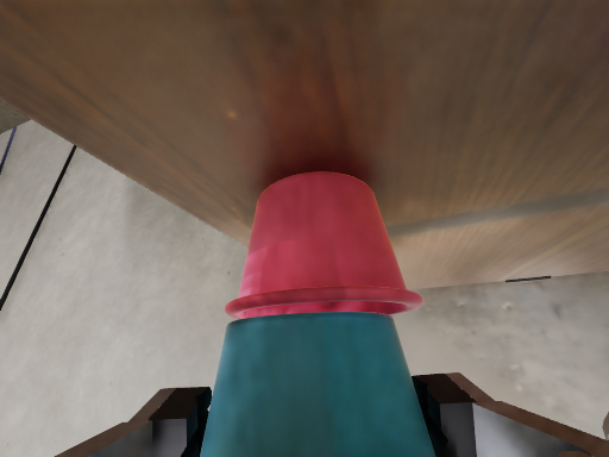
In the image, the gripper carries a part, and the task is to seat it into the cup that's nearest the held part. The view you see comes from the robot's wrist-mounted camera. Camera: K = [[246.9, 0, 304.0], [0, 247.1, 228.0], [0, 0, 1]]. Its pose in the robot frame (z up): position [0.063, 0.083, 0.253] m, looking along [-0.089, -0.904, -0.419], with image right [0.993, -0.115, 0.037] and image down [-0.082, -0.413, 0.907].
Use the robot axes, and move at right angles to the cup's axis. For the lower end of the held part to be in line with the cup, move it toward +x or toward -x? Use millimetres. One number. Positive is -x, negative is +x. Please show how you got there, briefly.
Move to the right ≈ 4.7 mm, along [1.00, -0.07, 0.00]
Move further from the camera ≈ 4.3 mm, along [-0.07, -1.00, 0.00]
x: 4.7 × 1.0 + 4.3 × -0.07 = 4.4 mm
=> -4.4
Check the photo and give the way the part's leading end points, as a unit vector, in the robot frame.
[0.00, 0.01, -1.00]
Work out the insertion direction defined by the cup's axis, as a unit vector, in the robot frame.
[0.00, 0.00, -1.00]
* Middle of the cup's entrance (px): [322, 314]
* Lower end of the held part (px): [309, 320]
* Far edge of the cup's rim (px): [321, 320]
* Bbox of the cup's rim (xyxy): [239, 301, 406, 321]
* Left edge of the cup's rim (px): [242, 317]
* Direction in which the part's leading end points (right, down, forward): [-0.04, -0.91, 0.41]
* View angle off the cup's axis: 84 degrees
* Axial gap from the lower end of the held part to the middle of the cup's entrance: 2.4 mm
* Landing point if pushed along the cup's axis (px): [309, 313]
